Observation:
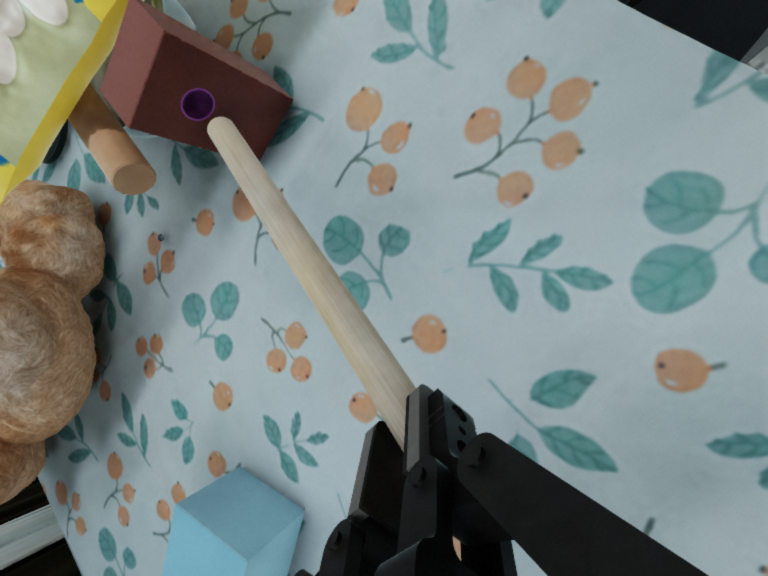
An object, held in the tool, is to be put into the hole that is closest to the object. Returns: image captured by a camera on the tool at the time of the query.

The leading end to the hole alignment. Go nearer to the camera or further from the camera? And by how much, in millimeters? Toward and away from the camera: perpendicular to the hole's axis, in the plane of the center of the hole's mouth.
6.6 mm nearer

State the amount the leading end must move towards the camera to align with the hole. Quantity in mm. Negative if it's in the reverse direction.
6.6
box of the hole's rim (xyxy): [182, 90, 213, 118]

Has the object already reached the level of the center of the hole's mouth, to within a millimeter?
no
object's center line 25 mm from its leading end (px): (235, 150)
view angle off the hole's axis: 38°
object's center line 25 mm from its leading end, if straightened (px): (242, 153)
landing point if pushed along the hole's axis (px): (205, 111)
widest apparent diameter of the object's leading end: 28 px
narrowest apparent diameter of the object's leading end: 25 px

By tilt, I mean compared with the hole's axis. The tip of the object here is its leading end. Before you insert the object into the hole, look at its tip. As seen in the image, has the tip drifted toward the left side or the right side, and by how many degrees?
The right side, 5 degrees

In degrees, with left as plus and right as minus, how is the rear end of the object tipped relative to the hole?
+5°
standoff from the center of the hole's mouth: 19.1 mm
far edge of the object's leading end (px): (229, 139)
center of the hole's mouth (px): (198, 104)

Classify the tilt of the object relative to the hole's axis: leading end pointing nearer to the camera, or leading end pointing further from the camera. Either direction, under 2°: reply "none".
further
